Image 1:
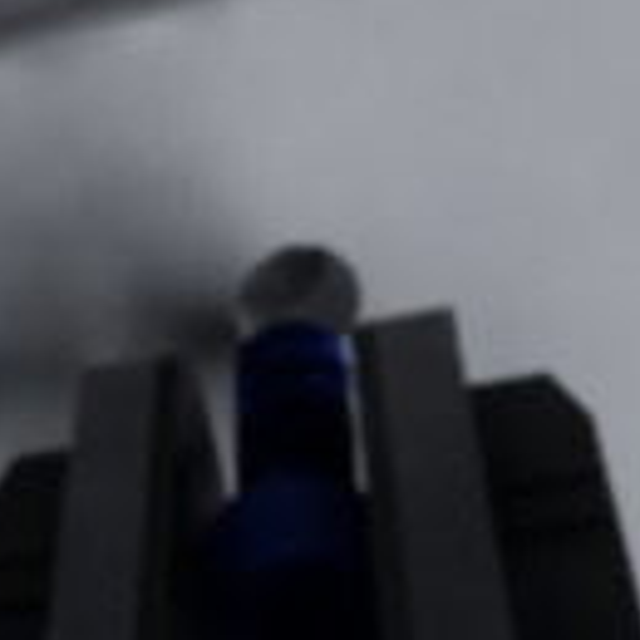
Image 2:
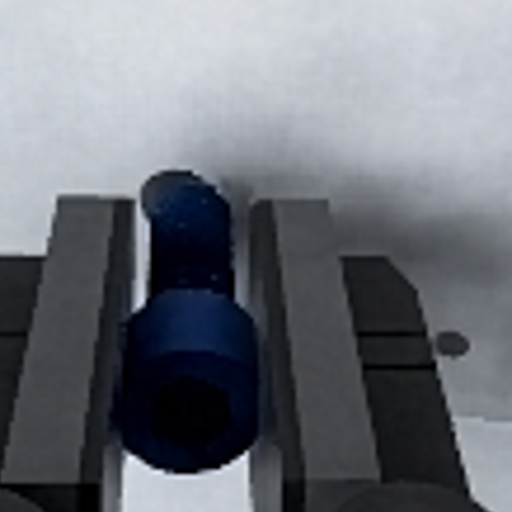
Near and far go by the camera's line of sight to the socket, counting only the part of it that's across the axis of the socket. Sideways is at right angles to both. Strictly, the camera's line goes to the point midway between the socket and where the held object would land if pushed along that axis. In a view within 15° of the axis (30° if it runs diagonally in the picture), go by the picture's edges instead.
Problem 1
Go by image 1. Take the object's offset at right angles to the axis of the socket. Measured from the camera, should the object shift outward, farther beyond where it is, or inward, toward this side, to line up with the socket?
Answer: Inward
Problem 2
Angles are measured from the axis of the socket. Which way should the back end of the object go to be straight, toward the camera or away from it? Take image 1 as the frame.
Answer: Toward the camera, by 5°.
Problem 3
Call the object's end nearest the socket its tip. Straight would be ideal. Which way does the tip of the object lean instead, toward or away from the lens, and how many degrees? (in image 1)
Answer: Toward the lens, 5°
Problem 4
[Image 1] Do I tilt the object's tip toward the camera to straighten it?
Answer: No.
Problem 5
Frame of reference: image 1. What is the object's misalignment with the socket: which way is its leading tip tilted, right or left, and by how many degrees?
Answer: Right, 15 degrees
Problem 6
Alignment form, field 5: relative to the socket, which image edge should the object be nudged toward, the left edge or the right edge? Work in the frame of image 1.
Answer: Right edge
